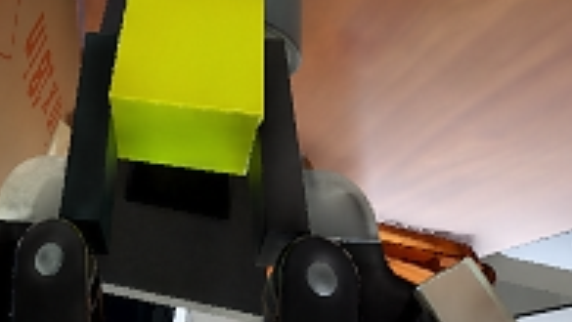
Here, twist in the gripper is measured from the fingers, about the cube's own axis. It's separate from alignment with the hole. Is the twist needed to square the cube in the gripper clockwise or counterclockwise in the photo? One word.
counterclockwise

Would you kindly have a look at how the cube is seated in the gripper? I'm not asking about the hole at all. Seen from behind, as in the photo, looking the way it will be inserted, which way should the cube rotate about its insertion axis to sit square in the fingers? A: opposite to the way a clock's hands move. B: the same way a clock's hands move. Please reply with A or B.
A

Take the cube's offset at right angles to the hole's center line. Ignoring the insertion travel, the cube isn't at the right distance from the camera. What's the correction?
Move it farther from the camera.

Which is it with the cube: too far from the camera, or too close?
Too close to the camera, 3 mm.

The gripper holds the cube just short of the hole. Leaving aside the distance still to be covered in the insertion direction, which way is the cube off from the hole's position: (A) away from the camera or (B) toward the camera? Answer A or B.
B

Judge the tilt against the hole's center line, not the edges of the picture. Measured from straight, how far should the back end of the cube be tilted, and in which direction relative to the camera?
5°, toward the camera

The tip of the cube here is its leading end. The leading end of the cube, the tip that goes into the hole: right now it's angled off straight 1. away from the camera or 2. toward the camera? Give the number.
2

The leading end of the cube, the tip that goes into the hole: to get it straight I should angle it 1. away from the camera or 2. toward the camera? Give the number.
1
